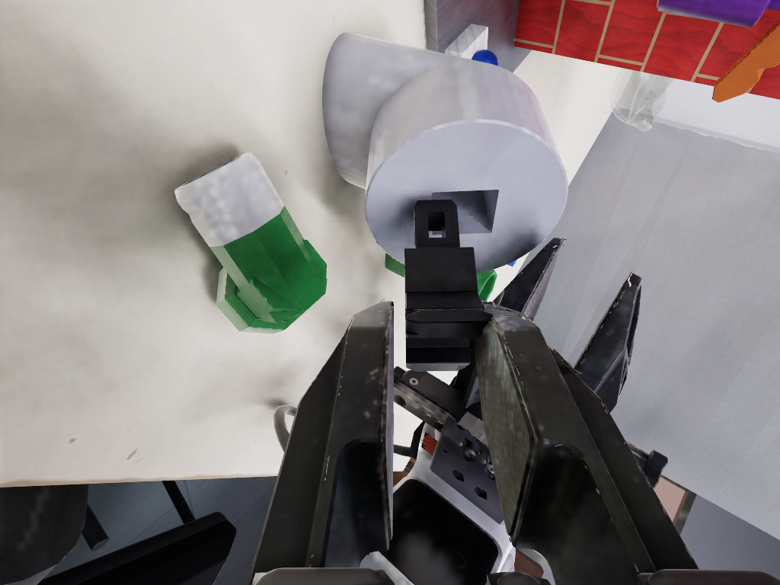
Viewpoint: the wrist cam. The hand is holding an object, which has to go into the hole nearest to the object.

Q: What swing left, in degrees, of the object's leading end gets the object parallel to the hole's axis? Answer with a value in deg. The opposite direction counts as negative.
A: 1
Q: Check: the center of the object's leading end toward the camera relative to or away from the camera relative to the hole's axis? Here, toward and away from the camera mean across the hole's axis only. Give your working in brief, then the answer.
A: Leading end at [434, 207], hole at [463, 213]
Gap along the axis ≈ 1.7 mm
Pushed straight in, it lands at [433, 203]
Its miss has a component of 13.6 px toward the camera
Scale that way ≈ 2.53 px/mm
Offset = 13.6 / 2.53 = 5.4 mm
Answer: toward
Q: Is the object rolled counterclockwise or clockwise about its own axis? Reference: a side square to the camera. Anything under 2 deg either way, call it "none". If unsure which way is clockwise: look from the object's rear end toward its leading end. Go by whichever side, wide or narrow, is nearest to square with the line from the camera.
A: clockwise
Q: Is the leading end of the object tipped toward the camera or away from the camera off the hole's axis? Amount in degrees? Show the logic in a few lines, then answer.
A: If it were straight, the object would be seen about 41° from end-on
It's seen about 55° from end-on
Its rear end leans 55 - 41 = 14° away from the camera, so its leading end points toward the camera
Answer: toward, 14 deg
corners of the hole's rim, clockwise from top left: [431, 192], [499, 189], [491, 232], [431, 235]
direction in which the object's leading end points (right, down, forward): [0.00, -0.92, 0.40]
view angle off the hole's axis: 42 deg
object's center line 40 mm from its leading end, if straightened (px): [441, 321]
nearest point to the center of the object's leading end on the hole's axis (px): [463, 217]
